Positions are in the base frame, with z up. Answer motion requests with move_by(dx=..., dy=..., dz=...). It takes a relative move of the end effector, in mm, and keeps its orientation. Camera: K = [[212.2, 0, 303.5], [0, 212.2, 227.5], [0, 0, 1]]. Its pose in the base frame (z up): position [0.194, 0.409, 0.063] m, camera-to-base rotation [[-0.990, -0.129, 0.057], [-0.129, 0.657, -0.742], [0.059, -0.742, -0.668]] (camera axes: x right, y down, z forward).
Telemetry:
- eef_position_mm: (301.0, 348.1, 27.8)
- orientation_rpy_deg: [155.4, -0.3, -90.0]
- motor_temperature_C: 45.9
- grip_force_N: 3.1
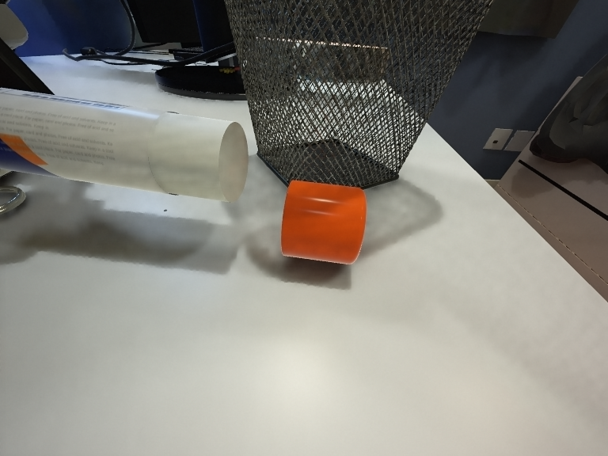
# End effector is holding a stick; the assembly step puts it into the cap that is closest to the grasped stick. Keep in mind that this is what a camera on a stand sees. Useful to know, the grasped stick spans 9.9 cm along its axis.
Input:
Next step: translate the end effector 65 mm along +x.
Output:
move_by(dx=65.0, dy=0.0, dz=0.0)
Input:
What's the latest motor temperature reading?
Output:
45.9 C
